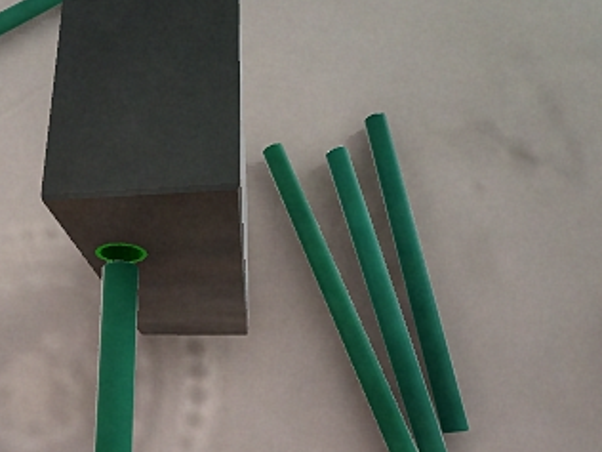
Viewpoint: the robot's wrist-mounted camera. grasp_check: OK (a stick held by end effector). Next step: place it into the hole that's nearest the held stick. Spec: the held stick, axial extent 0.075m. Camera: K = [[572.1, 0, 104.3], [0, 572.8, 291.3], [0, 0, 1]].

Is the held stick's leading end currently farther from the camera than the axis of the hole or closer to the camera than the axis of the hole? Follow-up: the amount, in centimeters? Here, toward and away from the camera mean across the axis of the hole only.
0.0 cm
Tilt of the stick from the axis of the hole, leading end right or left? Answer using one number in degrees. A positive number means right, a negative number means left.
-1
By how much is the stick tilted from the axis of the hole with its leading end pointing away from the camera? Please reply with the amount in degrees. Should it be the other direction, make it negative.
-5
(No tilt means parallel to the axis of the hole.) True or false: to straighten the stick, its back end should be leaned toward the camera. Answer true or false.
true
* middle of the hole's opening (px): (121, 253)
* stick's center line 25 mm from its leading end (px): (113, 449)
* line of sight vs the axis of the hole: 68°
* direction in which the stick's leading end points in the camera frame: [0.04, -0.97, 0.23]
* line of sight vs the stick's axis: 74°
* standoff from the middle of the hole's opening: 0.2 cm
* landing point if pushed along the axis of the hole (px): (121, 252)
